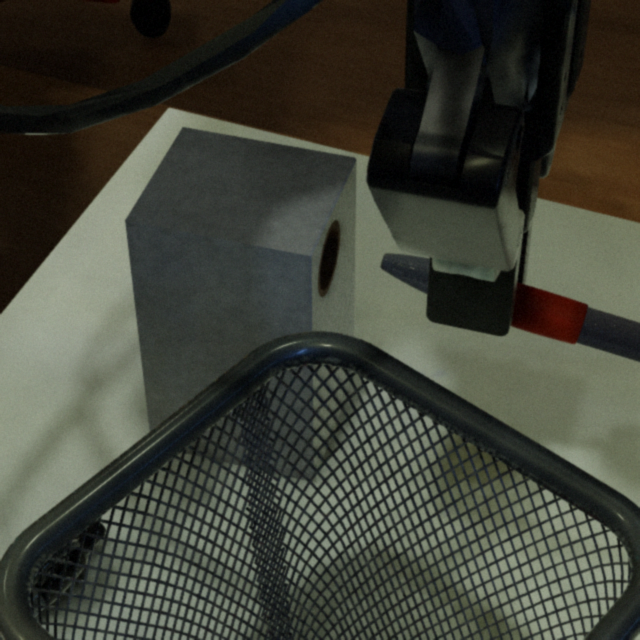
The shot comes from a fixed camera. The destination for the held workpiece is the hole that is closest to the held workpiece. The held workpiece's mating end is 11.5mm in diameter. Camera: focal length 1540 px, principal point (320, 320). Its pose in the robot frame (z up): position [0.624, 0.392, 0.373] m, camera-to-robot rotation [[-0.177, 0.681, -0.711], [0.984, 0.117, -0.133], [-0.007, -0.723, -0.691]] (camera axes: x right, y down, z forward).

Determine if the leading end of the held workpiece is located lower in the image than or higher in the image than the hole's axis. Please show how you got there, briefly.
Leading end at (382, 260), hole at (329, 258)
Gap along the axis ≈ 12.9 mm
Pushed straight in, it lands at (335, 251)
Its miss has a component of 8.2 px toward the top of the picture
Scale that way ≈ 3.81 px/mm
Offset = 8.2 / 3.81 = 2.2 mm
Final answer: Higher
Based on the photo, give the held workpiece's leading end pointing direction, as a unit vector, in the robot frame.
[-0.12, -0.98, 0.15]
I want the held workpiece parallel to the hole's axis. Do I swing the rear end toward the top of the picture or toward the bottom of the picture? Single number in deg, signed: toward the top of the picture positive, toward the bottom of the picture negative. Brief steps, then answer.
Leading end at (382, 260)
50 mm back along its center line: (565, 318)
If it were straight, that would be at (571, 296)
The difference has a component of 22.8 px toward the bottom of the picture
At about 3.88 px/mm, that's 22.8 / 3.88 = 5.9 mm
Its rear end leans asin(5.9 / 50) = 7° that way, so its leading end points toward the top of the picture
Final answer: +7
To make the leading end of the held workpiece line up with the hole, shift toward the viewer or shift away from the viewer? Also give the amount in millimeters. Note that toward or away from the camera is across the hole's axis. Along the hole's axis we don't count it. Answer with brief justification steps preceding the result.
Leading end at (382, 260), hole at (329, 258)
Gap along the axis ≈ 12.9 mm
Pushed straight in, it lands at (335, 251)
Its miss has a component of 4.5 px away from the viewer
Scale that way ≈ 0.81 px/mm
Offset = 4.5 / 0.81 = 5.6 mm
Final answer: Toward, 5.6 mm
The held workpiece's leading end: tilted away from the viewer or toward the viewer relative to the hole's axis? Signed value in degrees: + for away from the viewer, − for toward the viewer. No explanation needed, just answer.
-6
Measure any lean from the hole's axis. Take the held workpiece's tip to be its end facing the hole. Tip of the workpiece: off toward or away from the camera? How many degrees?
Toward, 6°
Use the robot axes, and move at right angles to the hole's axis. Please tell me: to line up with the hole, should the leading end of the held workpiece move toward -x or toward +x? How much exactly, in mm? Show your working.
Move toward the bottom of the picture ≈ 2.2 mm, along [0.67, -0.08, -0.74]
Move away from the viewer ≈ -5.6 mm, along [-0.73, 0.08, -0.68]
x: 2.2 × 0.67 + -5.6 × -0.73 = 5.6 mm
Final answer: +x, 5.6 mm
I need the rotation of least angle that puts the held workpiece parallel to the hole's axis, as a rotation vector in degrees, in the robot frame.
[9, -1, 0]
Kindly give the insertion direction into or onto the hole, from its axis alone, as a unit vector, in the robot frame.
[-0.11, -0.99, 0.00]
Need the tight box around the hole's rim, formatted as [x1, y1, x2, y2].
[319, 227, 338, 290]
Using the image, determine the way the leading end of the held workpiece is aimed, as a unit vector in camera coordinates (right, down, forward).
[-0.95, -0.31, 0.11]
